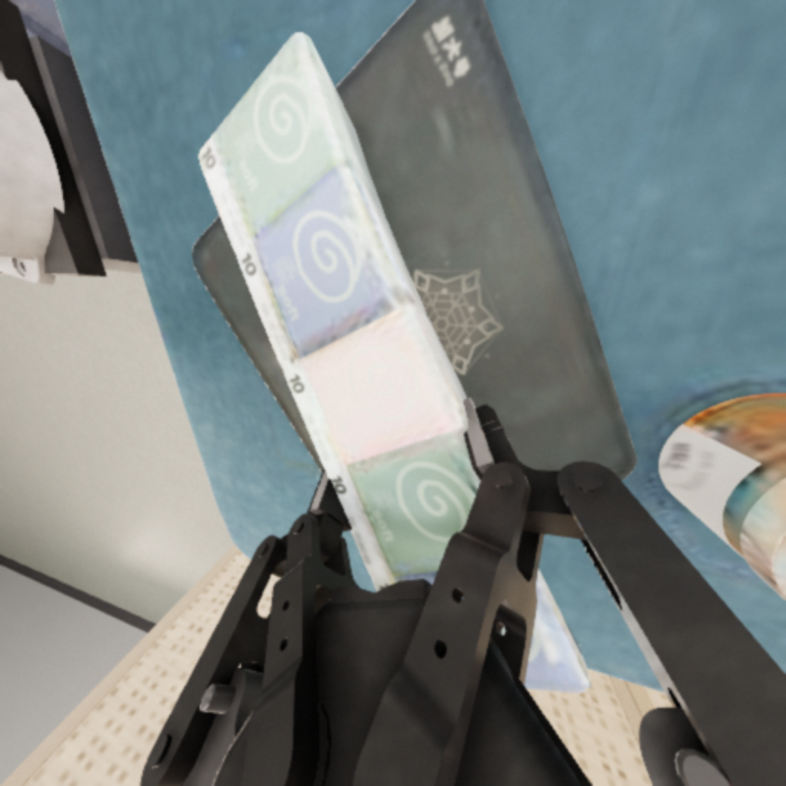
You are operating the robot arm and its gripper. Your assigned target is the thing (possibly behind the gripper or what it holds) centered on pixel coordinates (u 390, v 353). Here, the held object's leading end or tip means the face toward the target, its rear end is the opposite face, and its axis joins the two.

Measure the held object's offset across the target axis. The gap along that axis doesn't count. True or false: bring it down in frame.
False
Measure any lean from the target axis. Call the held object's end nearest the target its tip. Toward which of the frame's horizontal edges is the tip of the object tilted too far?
Toward the bottom edge
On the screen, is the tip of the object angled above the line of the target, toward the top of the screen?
No
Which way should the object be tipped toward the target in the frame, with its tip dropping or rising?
rising
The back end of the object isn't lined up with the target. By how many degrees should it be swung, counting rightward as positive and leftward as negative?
+5°
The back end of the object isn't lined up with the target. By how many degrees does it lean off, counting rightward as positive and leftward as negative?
-5°
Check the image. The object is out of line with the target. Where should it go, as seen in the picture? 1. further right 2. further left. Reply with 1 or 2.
2
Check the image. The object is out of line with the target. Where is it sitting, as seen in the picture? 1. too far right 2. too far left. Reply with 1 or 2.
1
